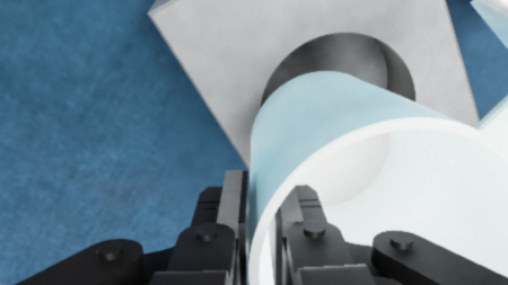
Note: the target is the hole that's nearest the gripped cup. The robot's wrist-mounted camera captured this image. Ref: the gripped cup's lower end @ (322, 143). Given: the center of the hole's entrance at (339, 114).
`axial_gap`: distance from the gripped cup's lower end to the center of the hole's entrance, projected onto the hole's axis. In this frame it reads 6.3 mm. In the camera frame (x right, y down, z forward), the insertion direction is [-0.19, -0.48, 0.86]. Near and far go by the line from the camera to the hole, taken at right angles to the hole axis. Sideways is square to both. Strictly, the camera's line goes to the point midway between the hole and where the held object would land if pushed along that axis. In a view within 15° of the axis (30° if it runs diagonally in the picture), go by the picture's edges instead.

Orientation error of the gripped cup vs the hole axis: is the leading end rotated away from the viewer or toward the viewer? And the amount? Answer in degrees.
Away, 6 degrees

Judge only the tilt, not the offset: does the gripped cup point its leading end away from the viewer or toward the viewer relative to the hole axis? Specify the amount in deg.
Away, 6 degrees

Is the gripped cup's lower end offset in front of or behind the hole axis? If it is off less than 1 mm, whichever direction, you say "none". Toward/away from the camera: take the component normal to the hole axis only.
Behind

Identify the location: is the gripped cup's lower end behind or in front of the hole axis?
Behind
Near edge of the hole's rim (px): (300, 45)
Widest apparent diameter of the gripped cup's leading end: 144 px
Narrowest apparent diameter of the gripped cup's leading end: 134 px
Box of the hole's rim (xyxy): [259, 32, 415, 184]
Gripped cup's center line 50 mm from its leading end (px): (350, 186)
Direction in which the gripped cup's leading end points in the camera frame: [-0.17, -0.38, 0.91]
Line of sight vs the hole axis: 26 degrees
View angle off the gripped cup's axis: 21 degrees
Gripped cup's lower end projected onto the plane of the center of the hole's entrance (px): (320, 138)
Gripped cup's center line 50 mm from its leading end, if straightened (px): (352, 199)
